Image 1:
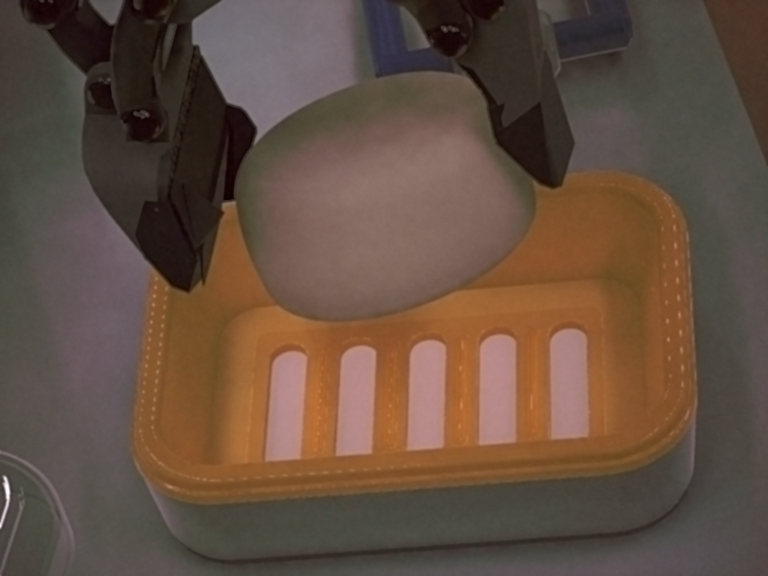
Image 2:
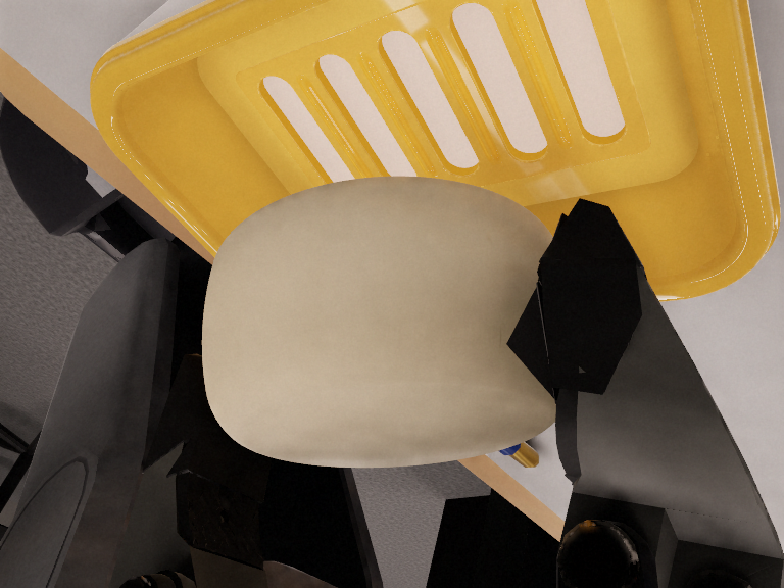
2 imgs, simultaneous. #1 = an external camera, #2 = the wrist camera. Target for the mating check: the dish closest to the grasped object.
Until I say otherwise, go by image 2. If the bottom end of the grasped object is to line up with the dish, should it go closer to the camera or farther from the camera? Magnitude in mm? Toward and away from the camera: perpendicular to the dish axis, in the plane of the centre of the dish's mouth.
4.0 mm closer

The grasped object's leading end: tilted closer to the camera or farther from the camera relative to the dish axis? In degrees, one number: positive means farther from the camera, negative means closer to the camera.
-6

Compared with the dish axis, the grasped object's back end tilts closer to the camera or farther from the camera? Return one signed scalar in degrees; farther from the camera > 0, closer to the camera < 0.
6

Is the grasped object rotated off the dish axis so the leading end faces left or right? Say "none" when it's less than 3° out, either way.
Left

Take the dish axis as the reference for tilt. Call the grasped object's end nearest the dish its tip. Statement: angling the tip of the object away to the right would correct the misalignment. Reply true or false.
true
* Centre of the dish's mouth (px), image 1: [410, 319]
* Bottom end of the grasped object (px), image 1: [404, 252]
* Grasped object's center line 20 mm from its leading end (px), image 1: [377, 178]
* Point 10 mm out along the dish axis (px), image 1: [404, 289]
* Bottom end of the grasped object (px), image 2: [385, 268]
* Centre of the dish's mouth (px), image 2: [403, 189]
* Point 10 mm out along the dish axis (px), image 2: [390, 223]
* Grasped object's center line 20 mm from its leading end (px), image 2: [391, 363]
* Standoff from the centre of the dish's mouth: 17.8 mm
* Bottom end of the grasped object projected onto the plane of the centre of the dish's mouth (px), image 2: [408, 205]
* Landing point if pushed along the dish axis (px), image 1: [415, 305]
